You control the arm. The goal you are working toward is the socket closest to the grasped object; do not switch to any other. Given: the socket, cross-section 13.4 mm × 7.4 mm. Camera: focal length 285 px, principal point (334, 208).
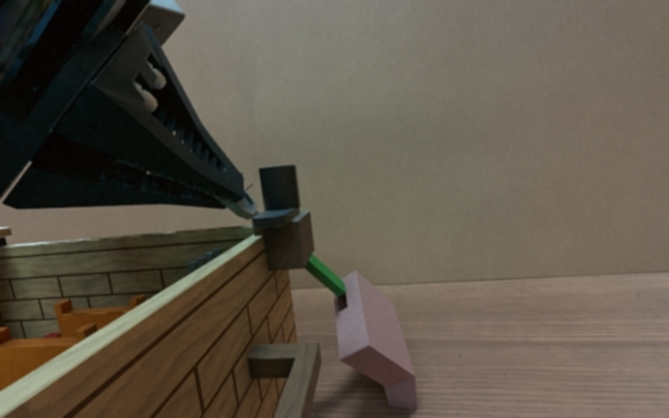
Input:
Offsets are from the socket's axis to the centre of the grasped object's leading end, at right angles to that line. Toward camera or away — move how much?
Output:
2 mm toward the camera.

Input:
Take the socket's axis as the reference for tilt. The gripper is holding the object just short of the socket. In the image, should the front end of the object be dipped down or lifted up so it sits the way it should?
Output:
up

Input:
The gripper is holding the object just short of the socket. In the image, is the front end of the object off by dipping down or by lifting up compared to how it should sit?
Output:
down

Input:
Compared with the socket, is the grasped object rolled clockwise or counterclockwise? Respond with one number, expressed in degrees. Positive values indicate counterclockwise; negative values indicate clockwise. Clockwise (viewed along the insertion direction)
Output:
7.2

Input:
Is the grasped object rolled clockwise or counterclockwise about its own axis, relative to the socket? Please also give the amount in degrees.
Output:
counterclockwise, 7.2°

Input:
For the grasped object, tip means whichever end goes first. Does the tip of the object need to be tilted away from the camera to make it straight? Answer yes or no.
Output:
yes
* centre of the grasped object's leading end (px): (342, 290)
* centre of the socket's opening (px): (342, 301)
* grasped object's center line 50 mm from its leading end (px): (291, 246)
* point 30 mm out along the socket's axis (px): (313, 279)
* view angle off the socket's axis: 49.0°
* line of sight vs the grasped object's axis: 54.3°
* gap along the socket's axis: 4 mm
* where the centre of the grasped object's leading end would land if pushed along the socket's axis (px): (345, 293)
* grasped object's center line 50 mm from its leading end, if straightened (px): (291, 251)
